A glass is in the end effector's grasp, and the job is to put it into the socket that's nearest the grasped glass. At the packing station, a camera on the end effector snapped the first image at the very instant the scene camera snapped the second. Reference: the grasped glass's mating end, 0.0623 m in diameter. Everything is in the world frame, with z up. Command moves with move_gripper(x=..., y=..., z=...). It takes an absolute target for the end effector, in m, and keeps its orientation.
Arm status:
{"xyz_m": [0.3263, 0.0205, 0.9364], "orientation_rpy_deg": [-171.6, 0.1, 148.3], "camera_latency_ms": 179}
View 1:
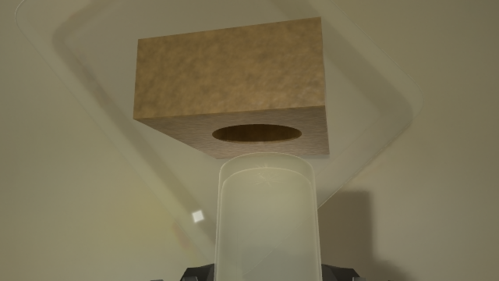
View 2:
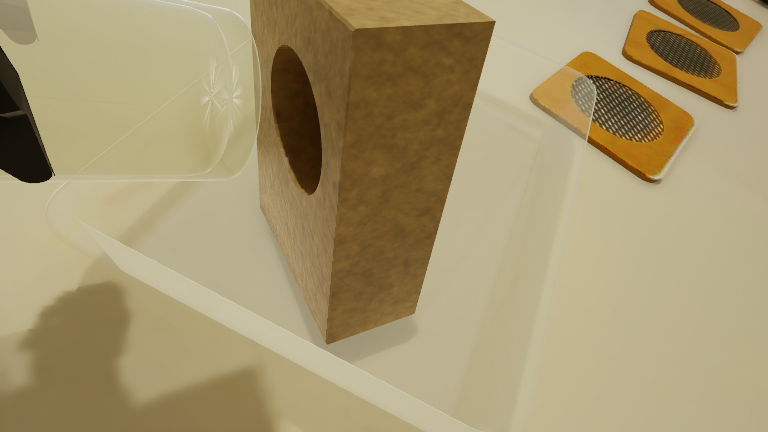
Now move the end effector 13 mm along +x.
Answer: move_gripper(x=0.3393, y=0.0205, z=0.9364)
